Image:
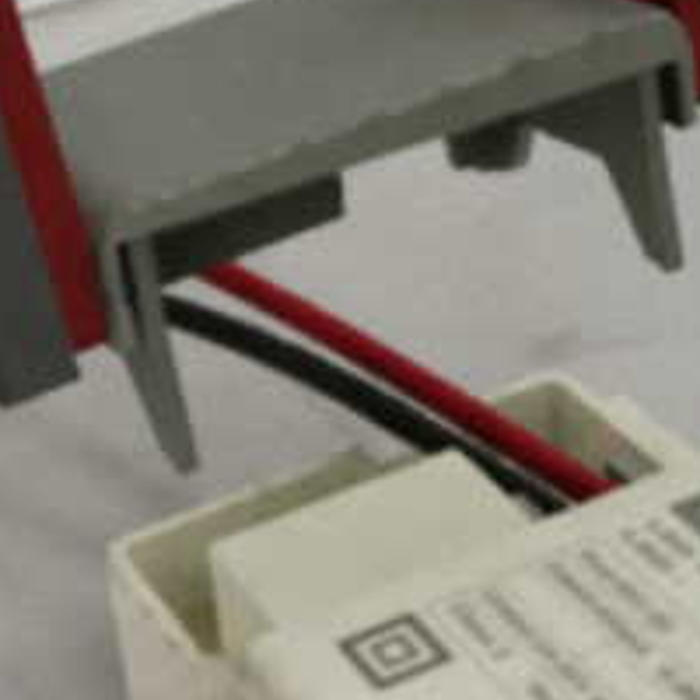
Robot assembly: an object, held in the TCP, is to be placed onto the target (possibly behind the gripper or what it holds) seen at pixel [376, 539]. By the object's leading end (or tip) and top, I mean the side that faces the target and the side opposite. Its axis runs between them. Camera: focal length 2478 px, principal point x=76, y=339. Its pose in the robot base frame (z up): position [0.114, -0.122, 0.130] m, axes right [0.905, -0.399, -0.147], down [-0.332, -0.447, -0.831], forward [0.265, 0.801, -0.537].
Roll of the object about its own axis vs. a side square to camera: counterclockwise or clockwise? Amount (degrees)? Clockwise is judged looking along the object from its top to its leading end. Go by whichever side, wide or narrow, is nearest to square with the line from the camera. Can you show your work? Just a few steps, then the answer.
Across its leading end, its midline runs from x=102, y=411 to x=582, y=217
Square to the camera, that would run from x=76, y=358 to x=631, y=262
So it's rolled about 26° counterclockwise
So: Counterclockwise, 26°
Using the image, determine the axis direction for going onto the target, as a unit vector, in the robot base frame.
[0.00, 0.00, -1.00]
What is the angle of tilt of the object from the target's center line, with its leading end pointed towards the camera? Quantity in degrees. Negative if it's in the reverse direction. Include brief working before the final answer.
If it were straight, the object would be seen about 57° from end-on
It's seen about 64° from end-on
Its top leans 64 - 57 = 7° away from the camera, so its leading end points towards the camera
So: 7
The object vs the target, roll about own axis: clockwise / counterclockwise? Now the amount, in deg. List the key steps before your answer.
Across its leading end, its midline runs from x=102, y=411 to x=582, y=217
Matched to the target, that would run from x=98, y=407 to x=588, y=220
So it's rolled about 2° counterclockwise
So: Counterclockwise, 2°
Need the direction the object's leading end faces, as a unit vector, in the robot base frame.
[0.00, -0.13, -0.99]
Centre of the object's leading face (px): x=350, y=311
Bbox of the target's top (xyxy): [200, 442, 556, 646]
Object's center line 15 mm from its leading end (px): x=312, y=94
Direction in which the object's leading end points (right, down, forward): [0.20, 0.88, 0.43]
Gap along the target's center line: 18.2 mm
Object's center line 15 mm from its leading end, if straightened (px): x=328, y=103
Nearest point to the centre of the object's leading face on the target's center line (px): x=352, y=314
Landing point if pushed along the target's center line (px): x=374, y=536
